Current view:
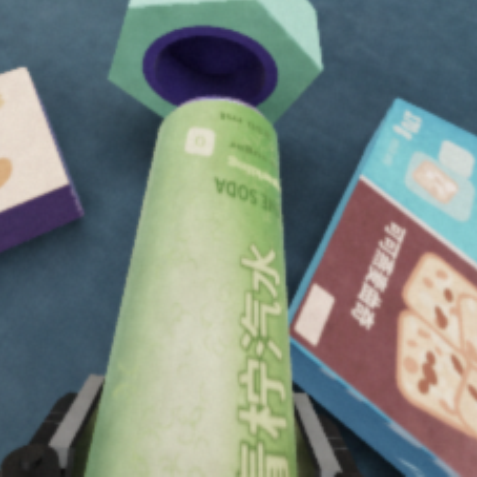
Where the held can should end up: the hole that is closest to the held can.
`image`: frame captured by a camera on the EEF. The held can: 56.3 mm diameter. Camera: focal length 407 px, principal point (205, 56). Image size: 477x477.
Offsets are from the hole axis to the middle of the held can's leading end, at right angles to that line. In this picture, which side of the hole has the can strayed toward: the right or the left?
It has strayed toward the right.
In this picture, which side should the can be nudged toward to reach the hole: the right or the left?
It should be nudged toward the left.
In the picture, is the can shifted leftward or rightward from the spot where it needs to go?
It's shifted rightward.
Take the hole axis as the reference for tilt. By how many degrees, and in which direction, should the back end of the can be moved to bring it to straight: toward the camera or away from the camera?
6°, away from the camera
